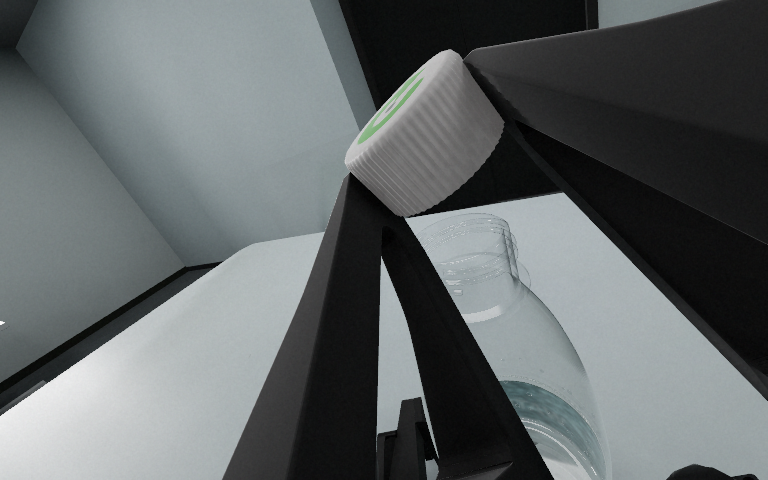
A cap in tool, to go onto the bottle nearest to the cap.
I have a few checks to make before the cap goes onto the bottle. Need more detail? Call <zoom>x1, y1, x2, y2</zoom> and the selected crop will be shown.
<zoom>250, 90, 610, 450</zoom>
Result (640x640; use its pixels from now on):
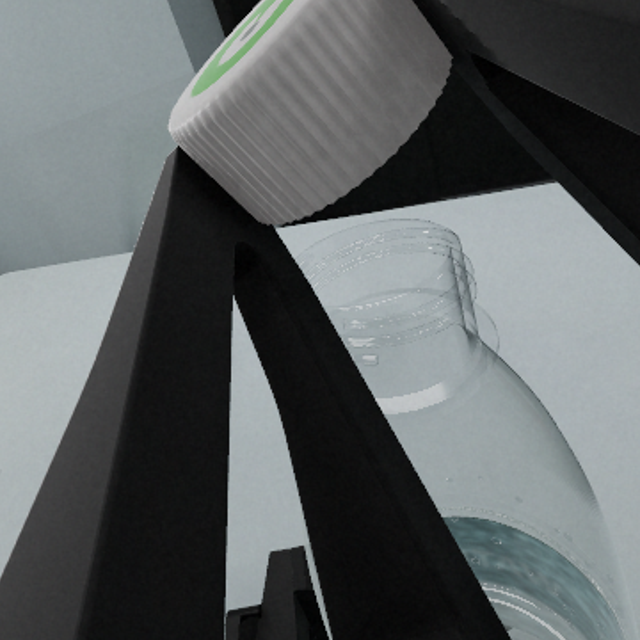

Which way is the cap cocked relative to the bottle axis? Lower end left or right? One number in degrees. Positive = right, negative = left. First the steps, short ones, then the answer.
Lower end at (338, 131)
10 mm back along its center line: (288, 75)
If it were straight, that would be at (316, 54)
The difference has a component of 32.7 px left
At about 8.33 px/mm, that's 32.7 / 8.33 = 3.9 mm
Its top leans asin(3.9 / 10) = 23° that way, so its lower end points right
Final answer: 23

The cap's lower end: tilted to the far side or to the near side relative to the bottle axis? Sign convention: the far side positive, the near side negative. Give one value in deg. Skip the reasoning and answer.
10

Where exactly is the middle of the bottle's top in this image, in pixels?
(364, 259)

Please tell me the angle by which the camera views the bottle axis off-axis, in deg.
63

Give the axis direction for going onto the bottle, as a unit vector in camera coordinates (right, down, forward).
[0.35, 0.85, 0.40]

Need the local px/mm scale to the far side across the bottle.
3.0

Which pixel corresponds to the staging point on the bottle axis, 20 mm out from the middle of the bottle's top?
(328, 135)

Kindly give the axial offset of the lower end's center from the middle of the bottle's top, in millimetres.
20.6
